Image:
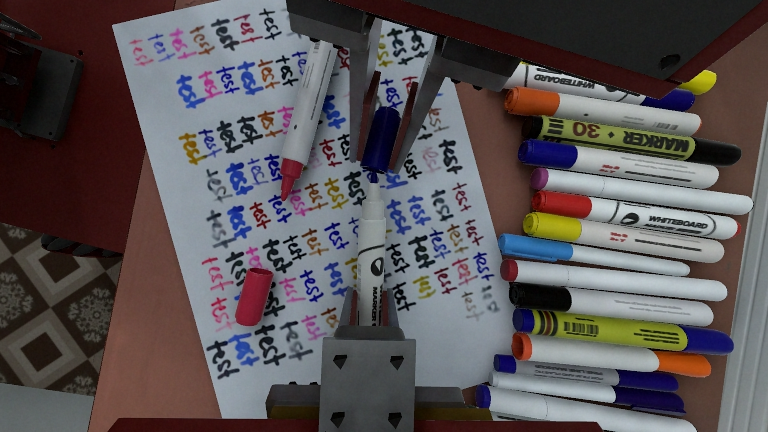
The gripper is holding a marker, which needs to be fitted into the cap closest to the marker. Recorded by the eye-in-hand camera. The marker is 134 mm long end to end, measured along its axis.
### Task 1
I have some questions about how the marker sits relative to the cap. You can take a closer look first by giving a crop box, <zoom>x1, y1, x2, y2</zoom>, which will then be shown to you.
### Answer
<zoom>310, 140, 410, 240</zoom>
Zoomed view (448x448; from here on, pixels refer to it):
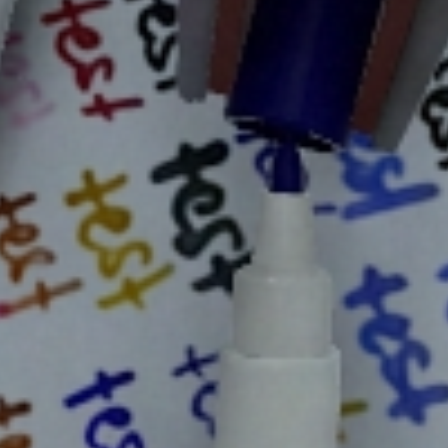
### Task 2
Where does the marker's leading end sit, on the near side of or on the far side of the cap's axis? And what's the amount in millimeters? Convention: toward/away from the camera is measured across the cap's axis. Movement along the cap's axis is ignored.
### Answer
Hard to tell from this view: probably between 8.0 mm to the near side and 8.0 mm to the far side. A closer look or another angle would help.
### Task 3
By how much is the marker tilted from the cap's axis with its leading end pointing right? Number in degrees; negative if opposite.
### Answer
-13
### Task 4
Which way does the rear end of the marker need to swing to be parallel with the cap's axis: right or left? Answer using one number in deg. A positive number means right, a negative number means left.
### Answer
-13
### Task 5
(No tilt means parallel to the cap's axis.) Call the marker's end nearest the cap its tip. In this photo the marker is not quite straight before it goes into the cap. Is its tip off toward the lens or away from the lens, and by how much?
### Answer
Toward the lens, 11°
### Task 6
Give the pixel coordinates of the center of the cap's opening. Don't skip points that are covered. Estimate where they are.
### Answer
(284, 135)
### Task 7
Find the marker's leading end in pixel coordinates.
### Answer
(288, 138)
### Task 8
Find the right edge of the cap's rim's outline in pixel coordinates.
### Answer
(336, 150)
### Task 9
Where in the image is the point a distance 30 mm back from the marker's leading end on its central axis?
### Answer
(279, 372)
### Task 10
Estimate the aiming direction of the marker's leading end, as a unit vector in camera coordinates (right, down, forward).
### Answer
[0.05, -0.98, -0.19]
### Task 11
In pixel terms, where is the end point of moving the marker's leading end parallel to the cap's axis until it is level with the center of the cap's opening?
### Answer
(289, 135)
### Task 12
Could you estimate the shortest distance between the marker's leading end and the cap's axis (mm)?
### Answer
1.2 mm
